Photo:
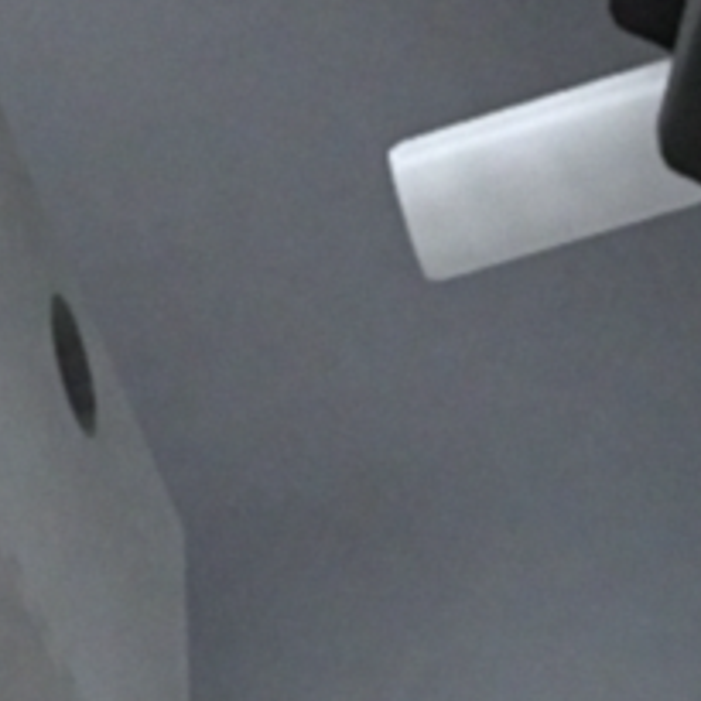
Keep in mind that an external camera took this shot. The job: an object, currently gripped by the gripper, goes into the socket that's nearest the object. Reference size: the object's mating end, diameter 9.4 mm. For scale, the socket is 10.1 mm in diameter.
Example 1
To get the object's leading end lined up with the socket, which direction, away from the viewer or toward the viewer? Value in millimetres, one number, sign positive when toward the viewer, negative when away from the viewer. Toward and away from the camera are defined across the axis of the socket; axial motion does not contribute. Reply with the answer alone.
7.1
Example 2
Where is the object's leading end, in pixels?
(409, 215)
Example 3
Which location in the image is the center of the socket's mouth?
(73, 365)
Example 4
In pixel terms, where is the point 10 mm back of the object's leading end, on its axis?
(555, 170)
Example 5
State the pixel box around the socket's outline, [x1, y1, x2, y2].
[50, 291, 96, 437]
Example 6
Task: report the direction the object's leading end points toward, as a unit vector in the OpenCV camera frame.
[-0.92, 0.27, 0.27]
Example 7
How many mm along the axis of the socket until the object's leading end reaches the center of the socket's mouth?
23.2 mm
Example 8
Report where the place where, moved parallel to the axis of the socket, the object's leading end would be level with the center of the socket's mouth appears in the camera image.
(79, 299)
